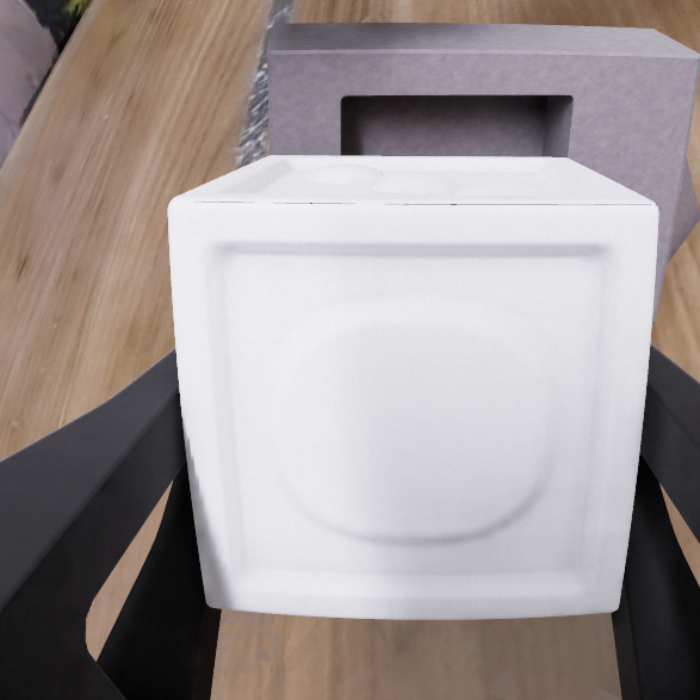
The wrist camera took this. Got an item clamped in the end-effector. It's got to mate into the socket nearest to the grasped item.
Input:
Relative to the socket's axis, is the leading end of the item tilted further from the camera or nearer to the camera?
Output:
Further
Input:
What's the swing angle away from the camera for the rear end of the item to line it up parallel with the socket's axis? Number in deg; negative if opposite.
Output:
+18
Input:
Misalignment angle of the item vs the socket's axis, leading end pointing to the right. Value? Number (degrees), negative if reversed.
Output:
+3
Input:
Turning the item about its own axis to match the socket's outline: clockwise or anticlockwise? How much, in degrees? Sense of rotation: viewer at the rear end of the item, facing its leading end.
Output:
Clockwise, 1°
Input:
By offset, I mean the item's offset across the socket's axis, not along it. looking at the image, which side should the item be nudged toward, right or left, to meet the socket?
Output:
right
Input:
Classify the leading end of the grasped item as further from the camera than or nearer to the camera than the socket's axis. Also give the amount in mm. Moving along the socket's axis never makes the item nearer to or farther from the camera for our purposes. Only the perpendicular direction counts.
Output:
Nearer, 8 mm
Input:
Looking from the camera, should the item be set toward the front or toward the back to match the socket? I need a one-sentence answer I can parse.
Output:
It should be set toward the back.
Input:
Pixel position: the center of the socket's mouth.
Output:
(454,204)
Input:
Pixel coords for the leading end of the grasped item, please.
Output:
(416,306)
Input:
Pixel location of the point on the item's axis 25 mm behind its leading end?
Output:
(414,354)
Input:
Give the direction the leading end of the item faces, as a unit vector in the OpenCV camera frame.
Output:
[0.00, -0.10, 0.99]
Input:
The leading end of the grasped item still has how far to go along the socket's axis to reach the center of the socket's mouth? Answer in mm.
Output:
48 mm
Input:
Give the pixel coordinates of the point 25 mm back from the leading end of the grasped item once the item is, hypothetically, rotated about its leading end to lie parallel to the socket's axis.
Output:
(439,395)
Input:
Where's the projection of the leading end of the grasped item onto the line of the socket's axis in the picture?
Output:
(501,316)
